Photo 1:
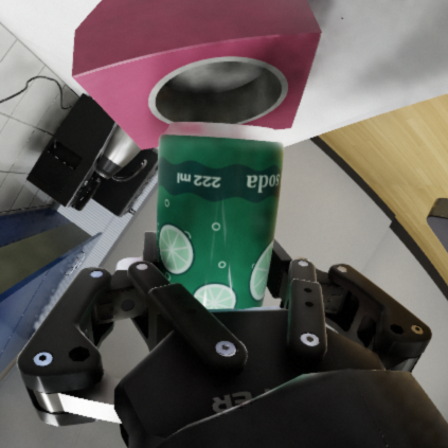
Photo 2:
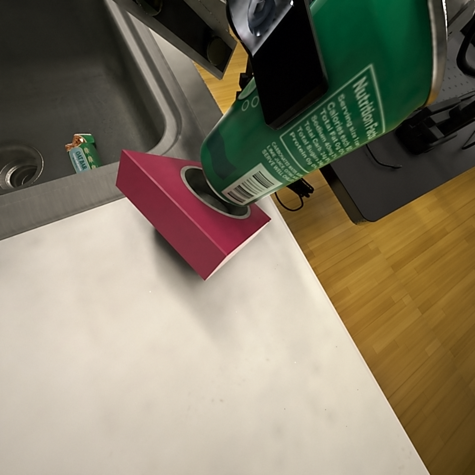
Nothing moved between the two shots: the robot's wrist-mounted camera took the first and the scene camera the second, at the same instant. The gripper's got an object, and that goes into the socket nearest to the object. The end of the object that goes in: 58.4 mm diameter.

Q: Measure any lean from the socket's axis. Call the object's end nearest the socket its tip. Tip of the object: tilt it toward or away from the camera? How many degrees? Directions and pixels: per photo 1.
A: Away, 23°

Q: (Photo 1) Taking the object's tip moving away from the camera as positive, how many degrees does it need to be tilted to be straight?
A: 23°

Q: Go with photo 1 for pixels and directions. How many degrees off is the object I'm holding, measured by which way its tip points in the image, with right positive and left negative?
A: 12°
